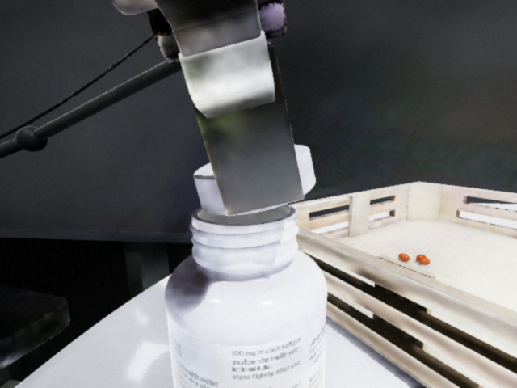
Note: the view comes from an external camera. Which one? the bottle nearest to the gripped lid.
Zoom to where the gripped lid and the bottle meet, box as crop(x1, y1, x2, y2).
crop(130, 110, 380, 360)
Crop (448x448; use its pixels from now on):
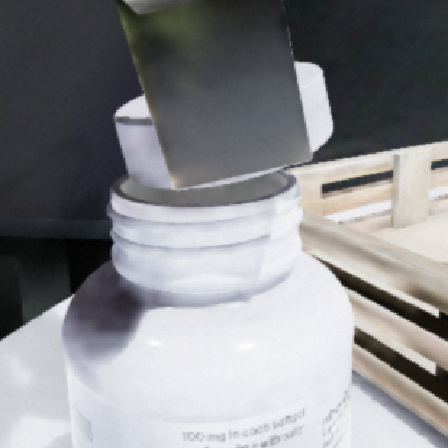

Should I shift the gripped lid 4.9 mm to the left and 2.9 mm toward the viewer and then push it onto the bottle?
No. Tilt the gripped lid's top 11 degrees to the right and 7 degrees away from the viewer, pivoting on its bottom. Then make that move, and guide it straight on.
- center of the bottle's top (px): [204, 179]
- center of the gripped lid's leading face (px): [229, 144]
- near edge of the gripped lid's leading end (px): [236, 182]
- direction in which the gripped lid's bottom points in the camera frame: [0.22, 0.93, 0.31]
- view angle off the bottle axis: 76 degrees
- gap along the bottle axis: 6.1 mm
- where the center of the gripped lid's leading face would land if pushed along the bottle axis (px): [230, 175]
